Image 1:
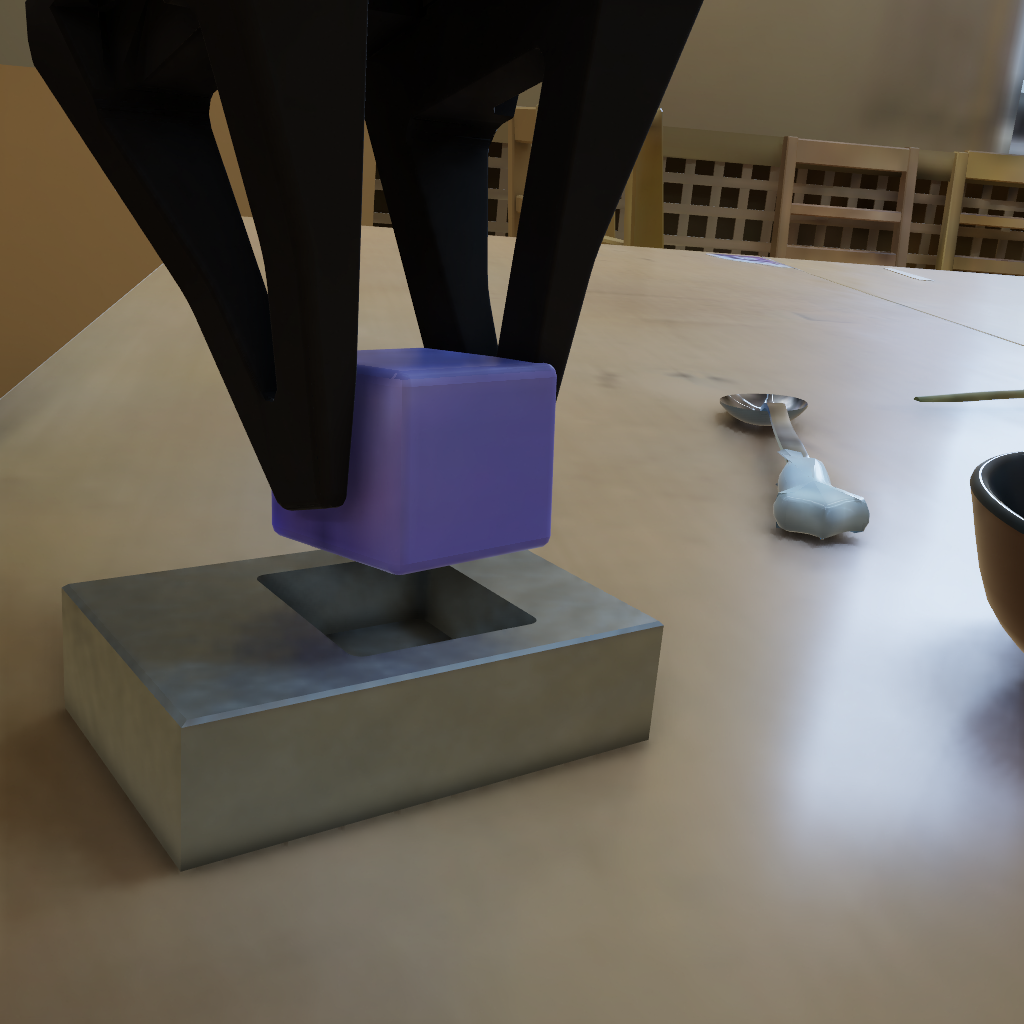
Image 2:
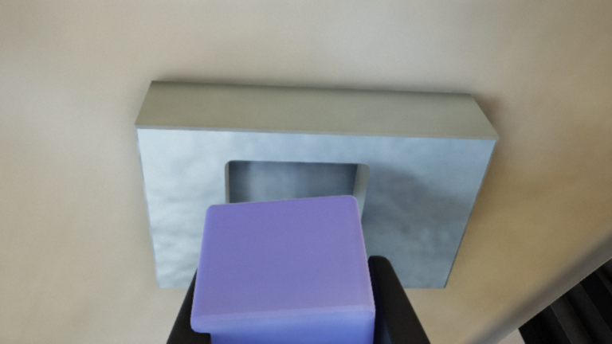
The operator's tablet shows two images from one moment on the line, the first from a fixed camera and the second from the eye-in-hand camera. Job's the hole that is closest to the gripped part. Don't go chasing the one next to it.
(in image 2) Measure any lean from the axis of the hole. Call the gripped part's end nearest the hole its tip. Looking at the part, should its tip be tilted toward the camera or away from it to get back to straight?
away

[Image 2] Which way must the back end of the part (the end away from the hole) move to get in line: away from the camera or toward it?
Toward it

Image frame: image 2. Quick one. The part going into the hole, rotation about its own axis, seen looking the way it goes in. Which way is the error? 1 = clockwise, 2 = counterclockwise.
2

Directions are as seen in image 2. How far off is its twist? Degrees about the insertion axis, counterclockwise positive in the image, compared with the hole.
+8

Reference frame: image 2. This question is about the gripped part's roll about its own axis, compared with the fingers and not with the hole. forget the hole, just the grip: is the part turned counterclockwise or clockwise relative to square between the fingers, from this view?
counterclockwise

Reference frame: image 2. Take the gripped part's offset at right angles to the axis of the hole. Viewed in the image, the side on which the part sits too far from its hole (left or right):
Left

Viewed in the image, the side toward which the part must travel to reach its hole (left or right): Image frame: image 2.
Right

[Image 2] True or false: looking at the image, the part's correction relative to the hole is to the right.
True
